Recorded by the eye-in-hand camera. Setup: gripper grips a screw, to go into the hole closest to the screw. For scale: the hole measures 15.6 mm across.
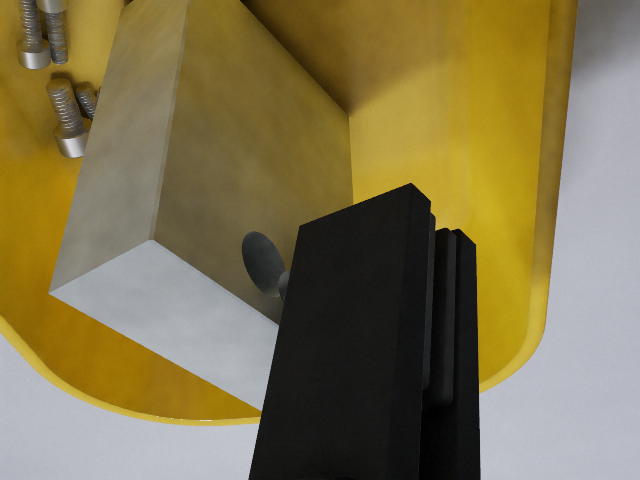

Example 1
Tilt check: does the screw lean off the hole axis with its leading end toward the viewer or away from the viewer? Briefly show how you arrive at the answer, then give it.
If it were straight, the screw would be seen about 59° from end-on
It's seen about 55° from end-on
Its back end leans 59 - 55 = 4° toward the viewer, so its leading end points away from the viewer
Answer: Away

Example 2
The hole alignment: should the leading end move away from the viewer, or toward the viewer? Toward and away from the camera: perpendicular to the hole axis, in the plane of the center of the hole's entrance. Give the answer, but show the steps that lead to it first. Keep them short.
Leading end at [291, 292], hole at [264, 263]
Gap along the axis ≈ 2.4 mm
Pushed straight in, it lands at [282, 296]
Its miss has a component of 3.1 px away from the viewer
Scale that way ≈ 2.36 px/mm
Offset = 3.1 / 2.36 = 1.3 mm
Answer: Toward

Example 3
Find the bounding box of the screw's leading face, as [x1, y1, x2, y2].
[276, 272, 305, 313]

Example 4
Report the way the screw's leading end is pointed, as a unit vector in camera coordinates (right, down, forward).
[-0.77, 0.37, 0.51]
